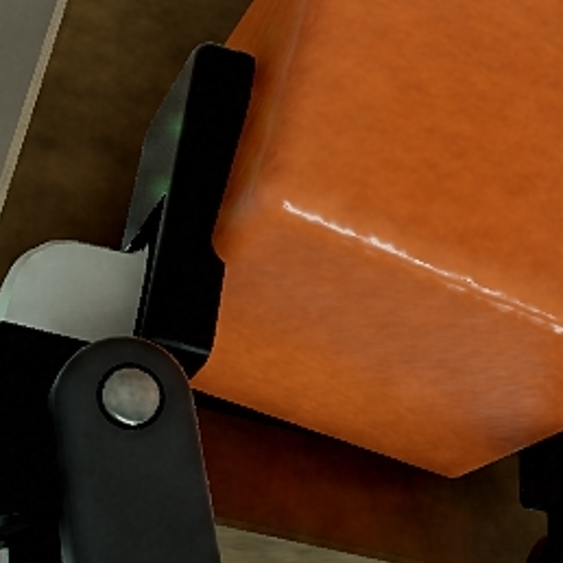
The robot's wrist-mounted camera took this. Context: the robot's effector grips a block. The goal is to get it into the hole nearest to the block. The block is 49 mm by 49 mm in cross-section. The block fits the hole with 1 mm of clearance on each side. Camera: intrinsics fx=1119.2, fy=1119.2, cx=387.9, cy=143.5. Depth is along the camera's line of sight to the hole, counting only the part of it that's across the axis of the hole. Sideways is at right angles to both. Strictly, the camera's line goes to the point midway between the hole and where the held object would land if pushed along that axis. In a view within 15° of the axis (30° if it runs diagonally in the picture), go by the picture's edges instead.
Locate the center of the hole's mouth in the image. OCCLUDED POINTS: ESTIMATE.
[329, 268]
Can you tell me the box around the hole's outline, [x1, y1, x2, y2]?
[124, 75, 481, 479]
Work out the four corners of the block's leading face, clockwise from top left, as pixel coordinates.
[213, 59], [494, 184], [455, 484], [111, 365]
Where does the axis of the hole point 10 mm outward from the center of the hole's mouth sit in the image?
[360, 236]
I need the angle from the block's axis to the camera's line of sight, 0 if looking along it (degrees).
34°
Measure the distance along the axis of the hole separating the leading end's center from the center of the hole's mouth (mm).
4 mm
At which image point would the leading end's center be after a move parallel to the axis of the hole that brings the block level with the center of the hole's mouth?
[316, 276]
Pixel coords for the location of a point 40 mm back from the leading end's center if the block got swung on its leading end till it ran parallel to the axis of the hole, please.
[479, 103]
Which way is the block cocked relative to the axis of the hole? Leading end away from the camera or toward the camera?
Away
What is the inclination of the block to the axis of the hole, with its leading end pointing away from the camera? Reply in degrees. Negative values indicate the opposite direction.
5
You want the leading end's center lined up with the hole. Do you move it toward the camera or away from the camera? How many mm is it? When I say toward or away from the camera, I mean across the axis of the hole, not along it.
Away, 3 mm
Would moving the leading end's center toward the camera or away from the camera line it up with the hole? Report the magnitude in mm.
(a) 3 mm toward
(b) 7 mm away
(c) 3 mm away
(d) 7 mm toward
c
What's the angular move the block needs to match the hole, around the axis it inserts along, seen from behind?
5 degrees counterclockwise
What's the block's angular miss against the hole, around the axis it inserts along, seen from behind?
5 degrees clockwise
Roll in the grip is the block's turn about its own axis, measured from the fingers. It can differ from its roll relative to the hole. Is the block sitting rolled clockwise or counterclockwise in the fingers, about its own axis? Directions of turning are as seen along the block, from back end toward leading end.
Clockwise
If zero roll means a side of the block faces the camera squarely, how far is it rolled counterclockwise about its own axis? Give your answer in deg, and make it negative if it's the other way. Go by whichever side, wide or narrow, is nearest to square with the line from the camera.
31
